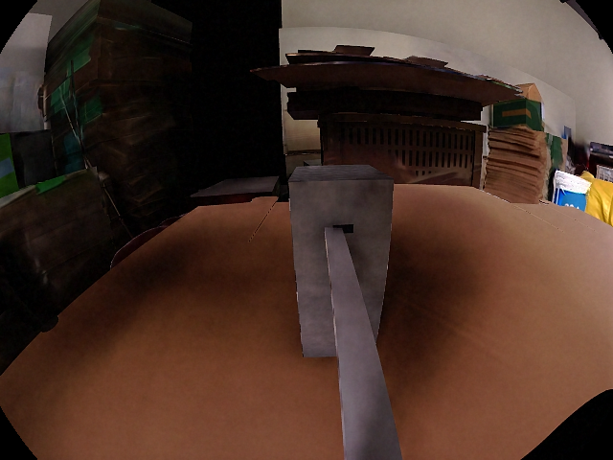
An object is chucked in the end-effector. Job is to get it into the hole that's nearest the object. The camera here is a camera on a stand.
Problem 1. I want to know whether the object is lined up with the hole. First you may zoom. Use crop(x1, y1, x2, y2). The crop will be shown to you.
crop(280, 180, 380, 280)
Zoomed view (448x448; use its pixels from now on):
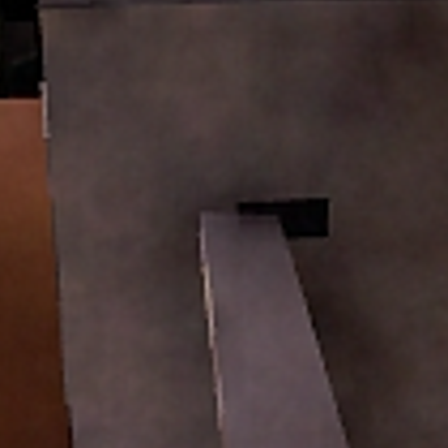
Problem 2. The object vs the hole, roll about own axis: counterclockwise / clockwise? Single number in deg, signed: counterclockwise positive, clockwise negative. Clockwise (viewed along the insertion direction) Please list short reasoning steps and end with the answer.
Across its leading end, its midline runs from [200, 225] to [277, 226]
Matched to the hole, that would run from [200, 227] to [277, 224]
So it's rolled about 3° clockwise
Answer: -3
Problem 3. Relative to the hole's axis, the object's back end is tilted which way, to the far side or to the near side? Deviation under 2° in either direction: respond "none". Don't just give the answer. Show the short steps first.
If it were straight, the object would be seen about 22° from end-on
It's seen about 21° from end-on
Its back end leans 22 - 21 = 1° to the near side, so its leading end points to the far side
Answer: none
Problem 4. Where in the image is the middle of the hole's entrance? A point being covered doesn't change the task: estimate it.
[283, 219]
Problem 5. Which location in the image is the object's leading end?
[238, 225]
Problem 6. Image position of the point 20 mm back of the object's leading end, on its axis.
[262, 342]
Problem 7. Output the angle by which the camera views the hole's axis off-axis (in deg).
22°
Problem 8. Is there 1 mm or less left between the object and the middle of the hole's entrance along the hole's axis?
Yes
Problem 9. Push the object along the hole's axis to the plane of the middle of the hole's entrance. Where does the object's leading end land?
[238, 224]
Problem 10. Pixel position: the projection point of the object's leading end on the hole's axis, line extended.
[283, 220]
